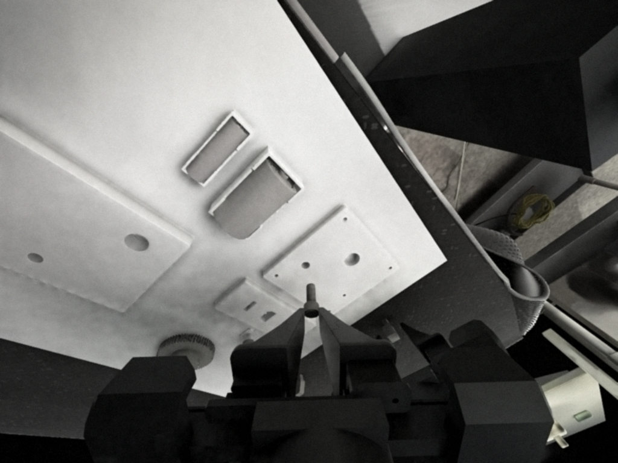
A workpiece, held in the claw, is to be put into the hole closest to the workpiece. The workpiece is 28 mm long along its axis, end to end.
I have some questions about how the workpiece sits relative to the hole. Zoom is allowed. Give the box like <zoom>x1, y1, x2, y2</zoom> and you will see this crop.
<zoom>260, 230, 360, 330</zoom>
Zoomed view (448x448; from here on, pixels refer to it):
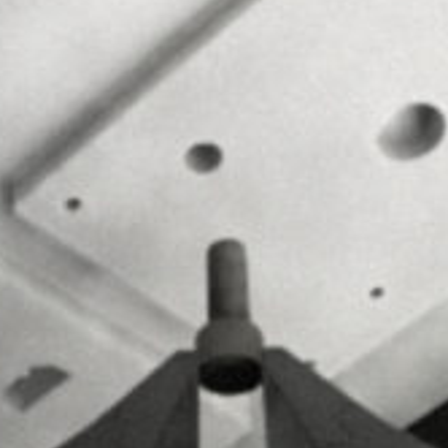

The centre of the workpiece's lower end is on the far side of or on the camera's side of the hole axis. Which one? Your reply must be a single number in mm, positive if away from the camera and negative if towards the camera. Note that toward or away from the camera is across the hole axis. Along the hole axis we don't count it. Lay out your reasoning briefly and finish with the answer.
Leading end at [226, 252], hole at [203, 158]
Gap along the axis ≈ 31.1 mm
Pushed straight in, it lands at [201, 153]
Its miss has a component of 5.5 px towards the camera
Scale that way ≈ 3.35 px/mm
Offset = 5.5 / 3.35 = 1.6 mm
Final answer: -1.6

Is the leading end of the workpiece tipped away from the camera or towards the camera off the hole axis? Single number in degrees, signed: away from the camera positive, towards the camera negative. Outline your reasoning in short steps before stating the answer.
Leading end at [226, 252]
20 mm back along its center line: [229, 336]
If it were straight, that would be at [246, 330]
The difference has a component of 3.0 px away from the camera
At about 3.6 px/mm, that's 3.0 / 3.6 = 0.8 mm
Its rear end leans asin(0.8 / 20) = 2° that way, so its leading end points towards the camera
Final answer: -2

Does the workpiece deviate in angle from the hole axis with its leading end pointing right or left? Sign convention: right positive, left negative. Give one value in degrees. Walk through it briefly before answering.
Leading end at [226, 252]
20 mm back along its center line: [229, 336]
If it were straight, that would be at [246, 330]
The difference has a component of 17.7 px left
At about 5.38 px/mm, that's 17.7 / 5.38 = 3.3 mm
Its rear end leans asin(3.3 / 20) = 9° that way, so its leading end points right
Final answer: 9

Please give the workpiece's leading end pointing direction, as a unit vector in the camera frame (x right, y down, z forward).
[-0.02, -0.58, 0.81]

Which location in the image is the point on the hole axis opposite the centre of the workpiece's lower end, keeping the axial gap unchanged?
[227, 257]

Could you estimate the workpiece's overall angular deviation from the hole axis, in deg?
10°
